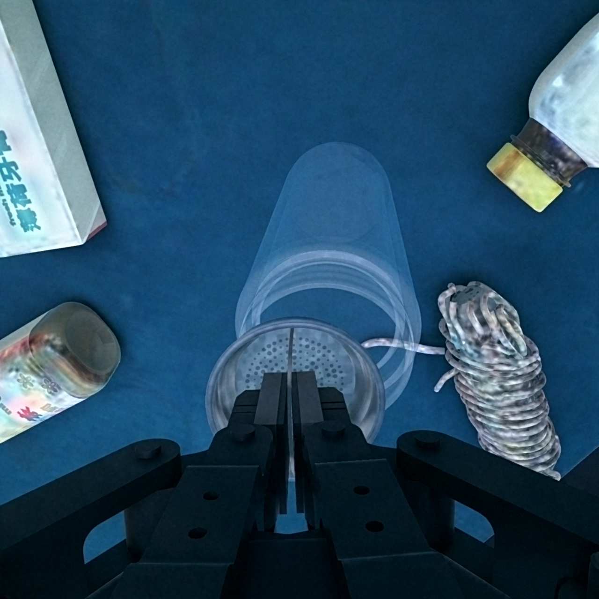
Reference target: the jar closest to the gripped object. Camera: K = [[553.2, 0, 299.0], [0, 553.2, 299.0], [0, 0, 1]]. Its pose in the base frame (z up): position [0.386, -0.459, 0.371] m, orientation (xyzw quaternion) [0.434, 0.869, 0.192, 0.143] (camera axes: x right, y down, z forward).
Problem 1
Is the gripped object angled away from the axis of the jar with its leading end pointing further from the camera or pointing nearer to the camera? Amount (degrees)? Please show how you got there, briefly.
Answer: If it were straight, the gripped object would be seen about 36° from end-on
It's seen about 26° from end-on
Its rear end leans 36 - 26 = 10° nearer to the camera, so its leading end points further from the camera
Final answer: further, 10 degrees

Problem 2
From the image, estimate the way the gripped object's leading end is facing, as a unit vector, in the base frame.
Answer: [0.19, 0.01, -0.98]

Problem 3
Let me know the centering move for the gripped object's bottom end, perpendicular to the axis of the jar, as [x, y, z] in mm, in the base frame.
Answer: [-5.2, 7.0, 0.0]

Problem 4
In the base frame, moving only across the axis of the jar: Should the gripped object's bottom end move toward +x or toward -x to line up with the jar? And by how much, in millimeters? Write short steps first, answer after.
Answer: Move to the right ≈ 8.6 mm, along [-0.51, 0.86, 0.00]
Move further from the camera ≈ -0.9 mm, along [0.86, 0.51, 0.00]
x: 8.6 × -0.51 + -0.9 × 0.86 = -5.2 mm
Final answer: -x, 5.2 mm

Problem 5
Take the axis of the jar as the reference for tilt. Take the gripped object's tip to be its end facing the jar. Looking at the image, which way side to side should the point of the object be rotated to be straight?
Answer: Right

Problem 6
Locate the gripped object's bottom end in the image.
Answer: (295, 382)

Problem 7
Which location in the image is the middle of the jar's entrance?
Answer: (324, 360)

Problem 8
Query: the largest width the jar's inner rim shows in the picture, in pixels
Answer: 161 px

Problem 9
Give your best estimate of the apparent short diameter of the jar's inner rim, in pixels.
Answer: 134 px

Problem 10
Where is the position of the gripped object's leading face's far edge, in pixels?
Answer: (289, 442)

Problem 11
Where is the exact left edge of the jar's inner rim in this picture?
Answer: (244, 351)

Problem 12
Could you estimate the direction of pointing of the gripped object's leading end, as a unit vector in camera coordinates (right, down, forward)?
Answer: [-0.02, -0.31, 0.95]

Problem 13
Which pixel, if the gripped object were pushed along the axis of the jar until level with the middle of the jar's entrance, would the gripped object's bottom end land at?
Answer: (298, 359)
